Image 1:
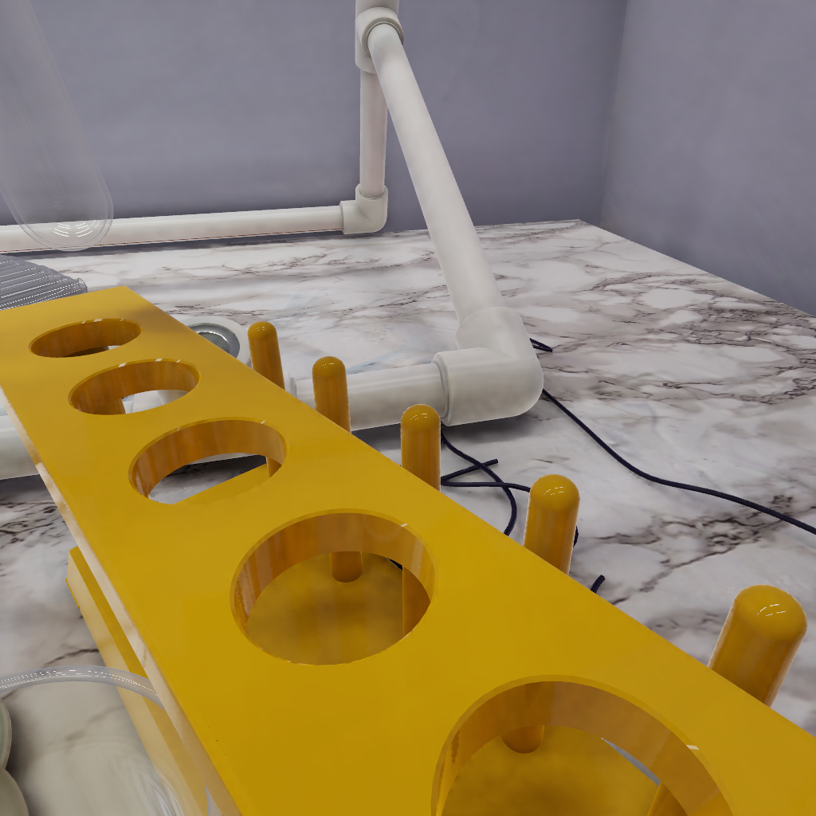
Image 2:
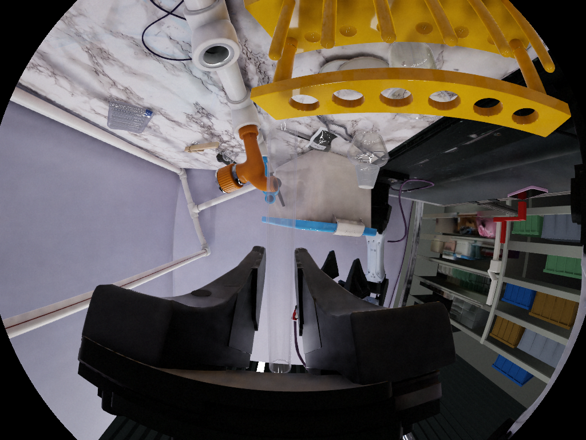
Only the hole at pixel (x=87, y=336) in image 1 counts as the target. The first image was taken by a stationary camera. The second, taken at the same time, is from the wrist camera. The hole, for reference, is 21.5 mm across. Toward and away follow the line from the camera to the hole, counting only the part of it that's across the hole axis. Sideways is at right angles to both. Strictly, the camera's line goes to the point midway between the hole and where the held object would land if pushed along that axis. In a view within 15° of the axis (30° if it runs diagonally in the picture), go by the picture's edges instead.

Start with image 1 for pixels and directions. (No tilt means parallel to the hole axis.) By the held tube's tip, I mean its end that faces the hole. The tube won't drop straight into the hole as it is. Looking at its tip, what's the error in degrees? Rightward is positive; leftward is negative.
+9°

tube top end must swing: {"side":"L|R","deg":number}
{"side":"R","deg":9}

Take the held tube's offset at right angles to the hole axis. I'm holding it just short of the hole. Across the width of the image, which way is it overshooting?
To the right.

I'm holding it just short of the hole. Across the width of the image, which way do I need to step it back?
To the left.

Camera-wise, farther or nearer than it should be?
Farther

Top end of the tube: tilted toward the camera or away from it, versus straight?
Toward
